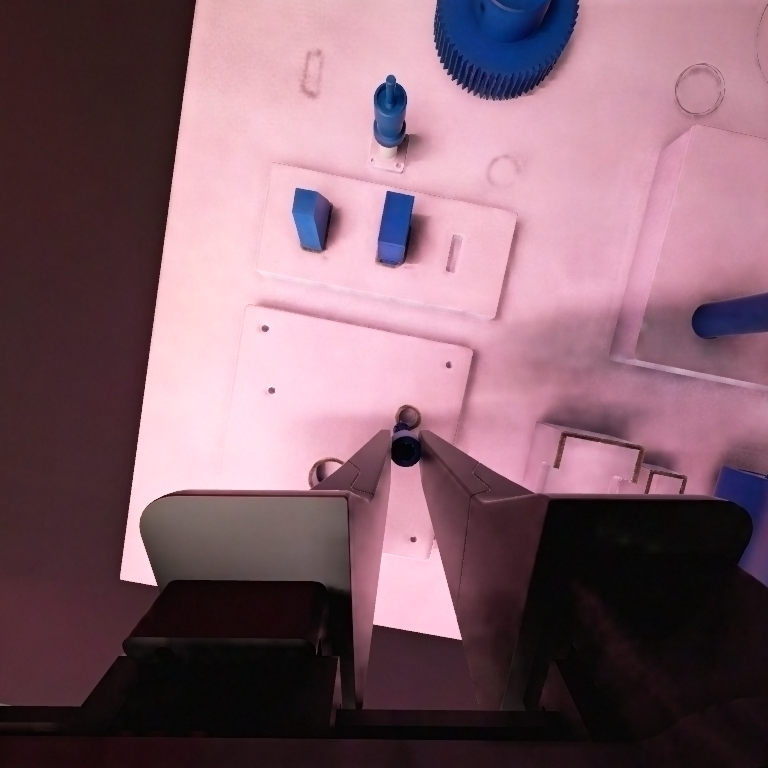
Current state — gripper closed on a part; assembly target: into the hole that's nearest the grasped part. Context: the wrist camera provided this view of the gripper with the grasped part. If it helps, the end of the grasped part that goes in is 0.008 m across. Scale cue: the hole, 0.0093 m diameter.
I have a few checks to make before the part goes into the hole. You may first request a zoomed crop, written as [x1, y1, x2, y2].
[350, 380, 450, 480]
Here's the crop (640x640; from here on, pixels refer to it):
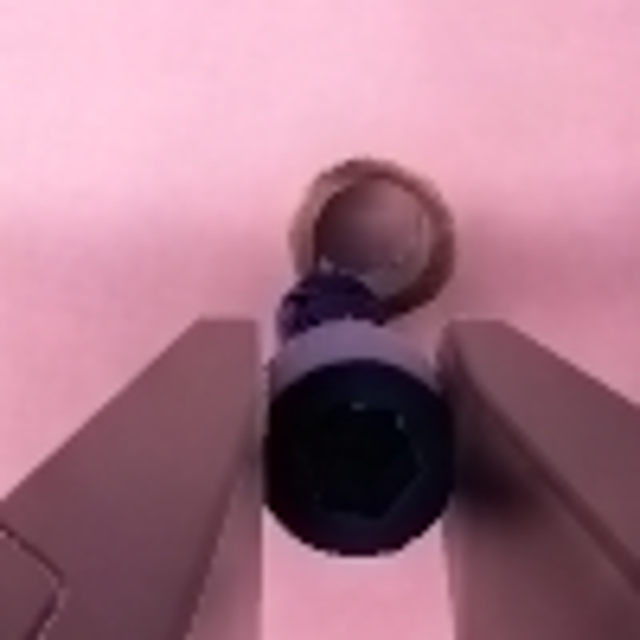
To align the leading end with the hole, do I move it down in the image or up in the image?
Up
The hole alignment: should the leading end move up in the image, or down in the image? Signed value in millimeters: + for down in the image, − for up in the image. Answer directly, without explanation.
-6
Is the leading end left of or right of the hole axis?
Left
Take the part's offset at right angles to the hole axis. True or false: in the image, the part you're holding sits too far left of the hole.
True
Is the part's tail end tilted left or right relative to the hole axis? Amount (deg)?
0.4° left
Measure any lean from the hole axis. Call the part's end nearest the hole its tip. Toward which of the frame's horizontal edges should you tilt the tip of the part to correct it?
Toward the bottom edge
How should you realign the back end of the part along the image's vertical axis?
Tilt it up
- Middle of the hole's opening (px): (372, 239)
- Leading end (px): (329, 320)
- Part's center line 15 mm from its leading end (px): (342, 387)
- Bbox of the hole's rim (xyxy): [311, 179, 433, 300]
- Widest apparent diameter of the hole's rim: 122 px
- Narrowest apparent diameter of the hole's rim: 120 px
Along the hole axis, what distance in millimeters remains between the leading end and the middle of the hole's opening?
Hard to tell from nearly end-on: probably 0 to 12 mm. A side view would help.
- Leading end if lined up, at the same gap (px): (375, 244)
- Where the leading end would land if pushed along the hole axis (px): (327, 315)
